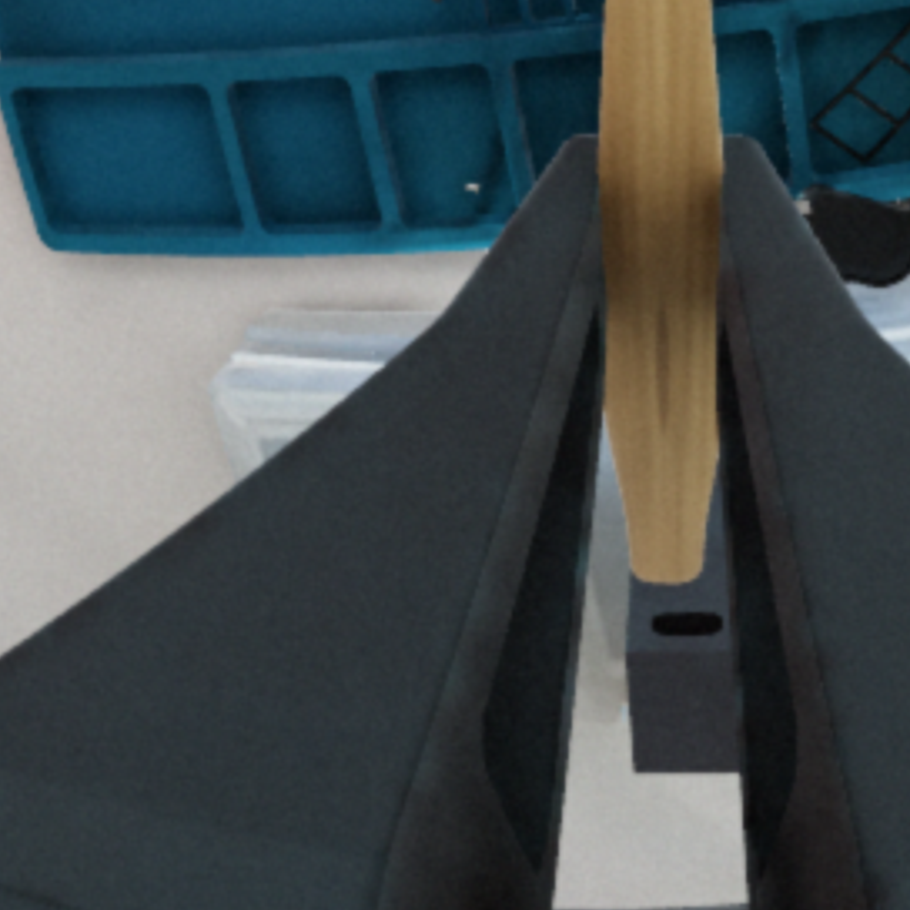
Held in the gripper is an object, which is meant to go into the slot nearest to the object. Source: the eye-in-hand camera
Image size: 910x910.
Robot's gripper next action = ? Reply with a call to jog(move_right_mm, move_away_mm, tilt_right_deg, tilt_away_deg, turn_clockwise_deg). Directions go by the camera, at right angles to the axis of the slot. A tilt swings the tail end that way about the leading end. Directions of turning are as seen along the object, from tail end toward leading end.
jog(2.8, 9.1, -1, 26, 0)
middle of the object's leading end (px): x=666, y=576
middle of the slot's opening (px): x=687, y=624

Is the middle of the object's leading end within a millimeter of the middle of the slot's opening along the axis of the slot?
no
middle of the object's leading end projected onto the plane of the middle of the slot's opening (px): x=670, y=663
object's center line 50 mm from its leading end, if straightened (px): x=657, y=315
